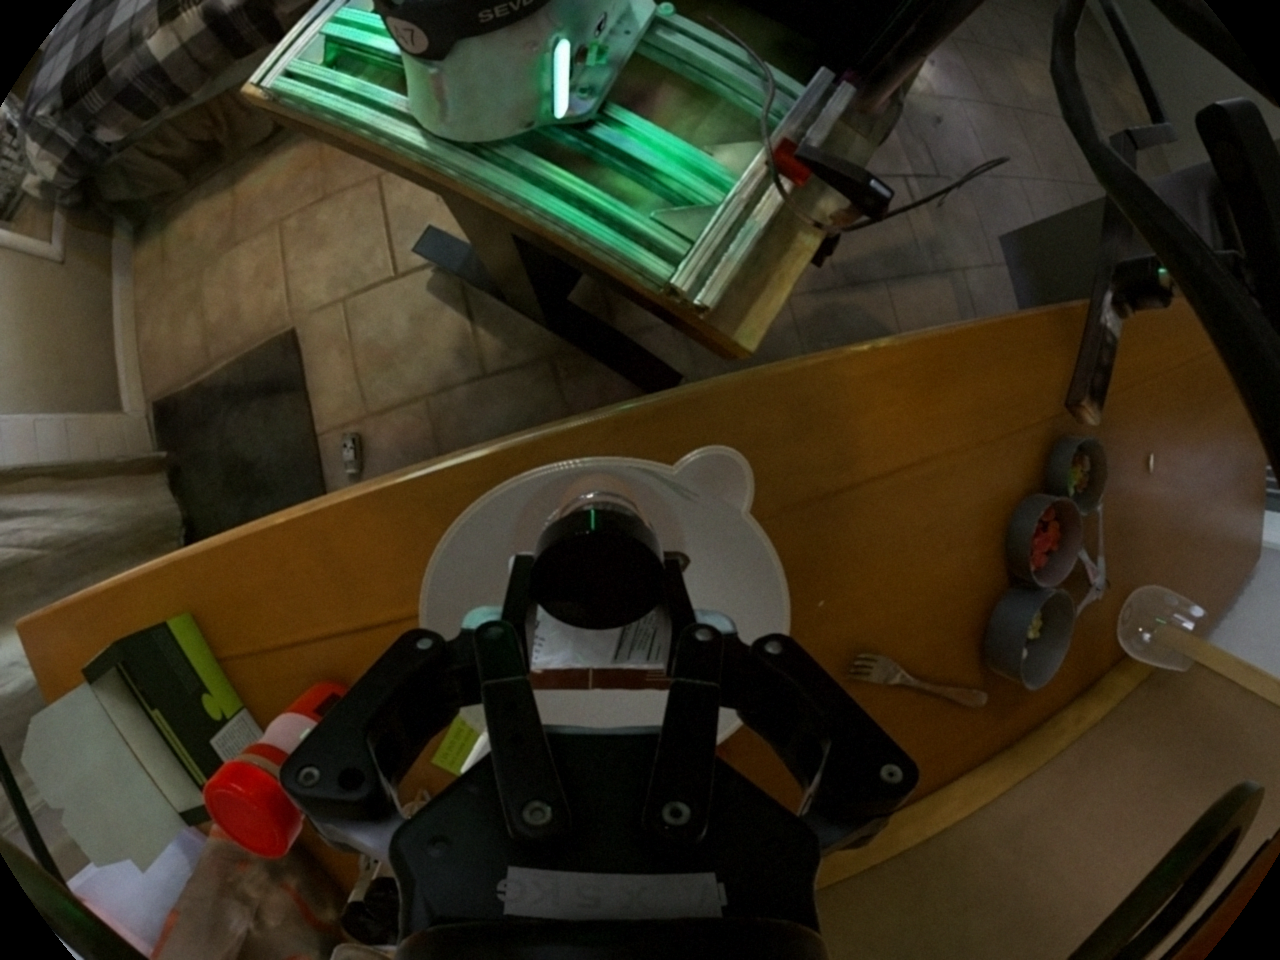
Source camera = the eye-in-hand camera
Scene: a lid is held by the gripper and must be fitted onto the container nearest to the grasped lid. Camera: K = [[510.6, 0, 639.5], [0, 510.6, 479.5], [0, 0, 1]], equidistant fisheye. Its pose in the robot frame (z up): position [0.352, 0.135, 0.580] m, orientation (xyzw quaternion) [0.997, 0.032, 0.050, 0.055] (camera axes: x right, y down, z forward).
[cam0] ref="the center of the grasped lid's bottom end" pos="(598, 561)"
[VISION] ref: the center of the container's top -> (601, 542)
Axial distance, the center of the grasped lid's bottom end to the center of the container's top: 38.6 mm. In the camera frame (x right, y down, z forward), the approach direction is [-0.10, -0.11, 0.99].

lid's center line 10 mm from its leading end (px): (598, 581)
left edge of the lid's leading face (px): (533, 561)
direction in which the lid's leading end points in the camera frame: [-0.07, -0.53, 0.85]
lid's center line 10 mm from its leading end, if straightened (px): (598, 569)
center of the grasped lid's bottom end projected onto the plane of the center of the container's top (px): (596, 536)
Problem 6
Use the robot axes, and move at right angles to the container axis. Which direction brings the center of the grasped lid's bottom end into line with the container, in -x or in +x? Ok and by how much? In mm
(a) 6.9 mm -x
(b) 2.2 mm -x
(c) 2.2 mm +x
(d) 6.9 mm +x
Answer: c
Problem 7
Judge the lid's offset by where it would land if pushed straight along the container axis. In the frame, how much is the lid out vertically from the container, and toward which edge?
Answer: 2.6 mm, toward the top edge
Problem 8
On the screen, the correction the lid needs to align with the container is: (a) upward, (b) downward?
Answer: (b) downward
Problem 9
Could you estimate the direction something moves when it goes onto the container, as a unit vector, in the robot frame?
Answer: [0.00, 0.00, -1.00]
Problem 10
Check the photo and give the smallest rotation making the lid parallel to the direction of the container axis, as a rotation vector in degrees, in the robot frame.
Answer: [-25, -1, 0]
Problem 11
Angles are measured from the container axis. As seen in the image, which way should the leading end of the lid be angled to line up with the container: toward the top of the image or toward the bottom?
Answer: bottom
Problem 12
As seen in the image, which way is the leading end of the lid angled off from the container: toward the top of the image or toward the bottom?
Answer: top
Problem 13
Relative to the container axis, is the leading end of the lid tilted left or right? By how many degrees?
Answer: 1.1° right
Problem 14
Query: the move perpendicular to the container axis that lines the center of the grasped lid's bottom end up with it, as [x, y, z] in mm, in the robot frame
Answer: [2.2, -2.5, 0.0]
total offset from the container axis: 3.3 mm
